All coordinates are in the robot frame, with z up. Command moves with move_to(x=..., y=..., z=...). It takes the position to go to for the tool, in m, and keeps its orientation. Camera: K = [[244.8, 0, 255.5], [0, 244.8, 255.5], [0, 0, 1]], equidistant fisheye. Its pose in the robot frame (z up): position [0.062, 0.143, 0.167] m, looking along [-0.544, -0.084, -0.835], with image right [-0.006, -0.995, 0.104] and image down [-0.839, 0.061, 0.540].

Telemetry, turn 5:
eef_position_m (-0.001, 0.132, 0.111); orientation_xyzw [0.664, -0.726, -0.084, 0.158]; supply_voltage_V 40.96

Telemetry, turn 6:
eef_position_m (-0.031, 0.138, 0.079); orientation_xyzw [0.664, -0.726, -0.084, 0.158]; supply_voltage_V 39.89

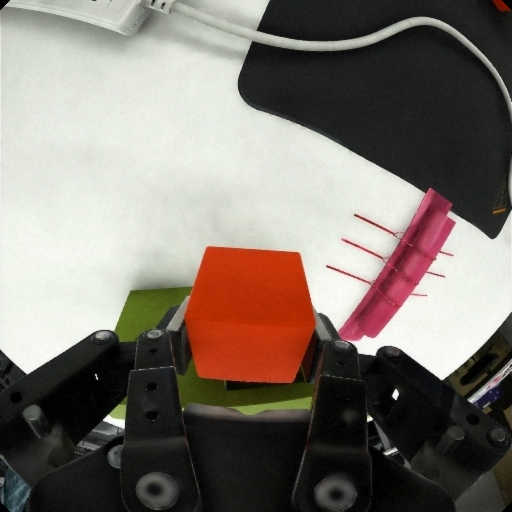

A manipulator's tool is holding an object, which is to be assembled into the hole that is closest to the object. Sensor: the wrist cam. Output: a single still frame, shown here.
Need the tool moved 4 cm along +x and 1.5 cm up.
move_to(x=0.009, y=0.138, z=0.094)
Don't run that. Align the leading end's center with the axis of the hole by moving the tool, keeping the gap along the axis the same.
move_to(x=-0.031, y=0.129, z=0.073)
